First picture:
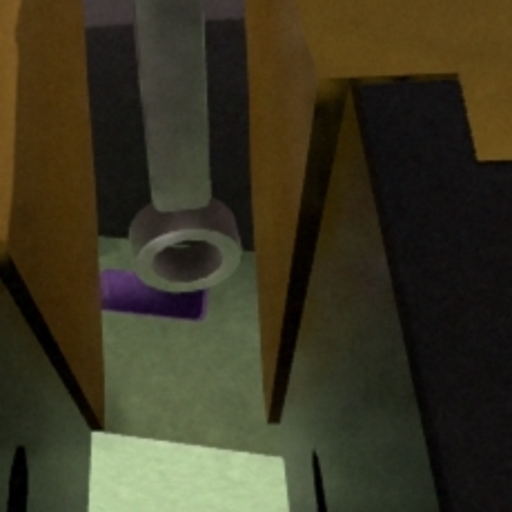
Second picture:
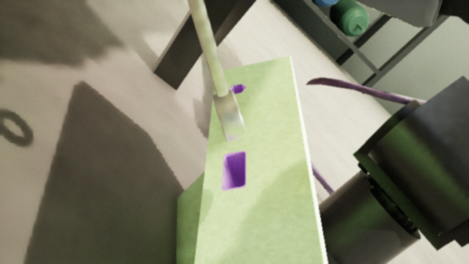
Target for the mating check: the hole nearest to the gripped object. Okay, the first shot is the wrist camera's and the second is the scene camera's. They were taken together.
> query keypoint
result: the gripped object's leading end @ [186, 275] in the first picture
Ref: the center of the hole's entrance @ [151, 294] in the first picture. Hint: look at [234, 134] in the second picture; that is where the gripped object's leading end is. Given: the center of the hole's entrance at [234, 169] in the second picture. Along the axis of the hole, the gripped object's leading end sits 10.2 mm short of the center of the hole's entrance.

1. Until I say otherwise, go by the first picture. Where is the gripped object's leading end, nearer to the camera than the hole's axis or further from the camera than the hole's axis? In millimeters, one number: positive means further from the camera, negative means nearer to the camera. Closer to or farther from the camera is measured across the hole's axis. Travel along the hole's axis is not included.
-3.5
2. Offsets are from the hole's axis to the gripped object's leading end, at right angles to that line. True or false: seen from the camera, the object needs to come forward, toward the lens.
False
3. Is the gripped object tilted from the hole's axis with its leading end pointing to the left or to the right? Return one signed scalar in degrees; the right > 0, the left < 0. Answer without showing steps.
2
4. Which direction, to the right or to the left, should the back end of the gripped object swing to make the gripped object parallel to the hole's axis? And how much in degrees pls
right, 2°
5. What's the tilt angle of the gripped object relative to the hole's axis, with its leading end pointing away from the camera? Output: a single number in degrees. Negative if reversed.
1
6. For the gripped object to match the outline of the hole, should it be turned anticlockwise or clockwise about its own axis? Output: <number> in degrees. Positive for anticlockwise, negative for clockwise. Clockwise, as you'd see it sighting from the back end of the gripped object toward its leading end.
-14
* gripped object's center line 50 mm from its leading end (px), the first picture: [169, 35]
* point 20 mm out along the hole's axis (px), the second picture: [218, 124]
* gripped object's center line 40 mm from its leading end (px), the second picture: [203, 27]
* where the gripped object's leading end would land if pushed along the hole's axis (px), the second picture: [241, 156]
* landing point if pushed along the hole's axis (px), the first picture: [187, 312]
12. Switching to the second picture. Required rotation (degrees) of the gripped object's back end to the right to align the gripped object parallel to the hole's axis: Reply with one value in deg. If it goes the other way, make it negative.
-1
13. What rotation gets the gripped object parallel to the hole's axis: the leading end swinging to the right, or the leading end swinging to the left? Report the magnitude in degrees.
right, 1°
